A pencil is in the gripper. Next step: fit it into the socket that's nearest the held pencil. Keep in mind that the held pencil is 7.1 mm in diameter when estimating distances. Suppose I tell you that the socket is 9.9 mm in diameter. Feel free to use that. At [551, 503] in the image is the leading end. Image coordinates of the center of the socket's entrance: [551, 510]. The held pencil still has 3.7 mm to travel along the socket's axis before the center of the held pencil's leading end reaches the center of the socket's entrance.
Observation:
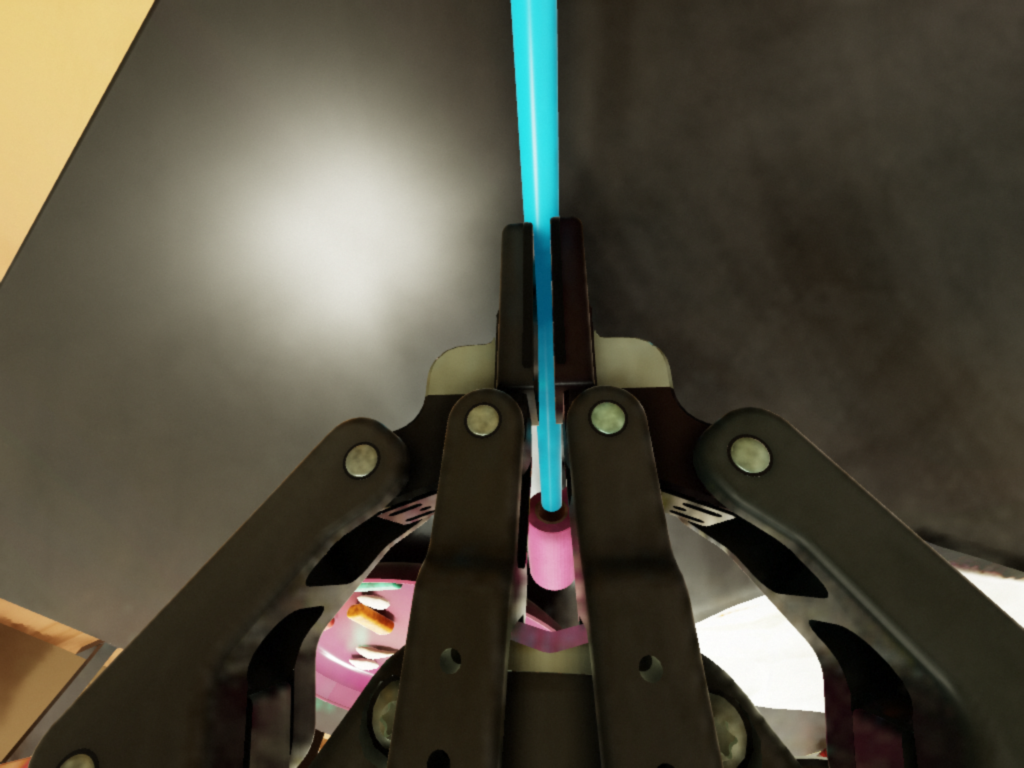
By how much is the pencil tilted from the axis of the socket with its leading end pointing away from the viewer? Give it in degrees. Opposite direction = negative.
5
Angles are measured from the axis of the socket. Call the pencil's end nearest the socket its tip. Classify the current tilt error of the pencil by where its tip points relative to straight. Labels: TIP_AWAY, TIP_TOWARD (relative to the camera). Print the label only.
TIP_AWAY
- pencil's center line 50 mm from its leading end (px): [547, 395]
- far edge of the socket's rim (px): [551, 499]
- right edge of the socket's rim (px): [565, 510]
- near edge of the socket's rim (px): [551, 521]
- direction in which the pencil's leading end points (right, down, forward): [0.08, 0.78, 0.62]
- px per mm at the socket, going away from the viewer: 2.3
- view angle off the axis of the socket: 39 degrees
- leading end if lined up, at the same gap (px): [551, 503]
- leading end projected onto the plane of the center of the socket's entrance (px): [551, 510]
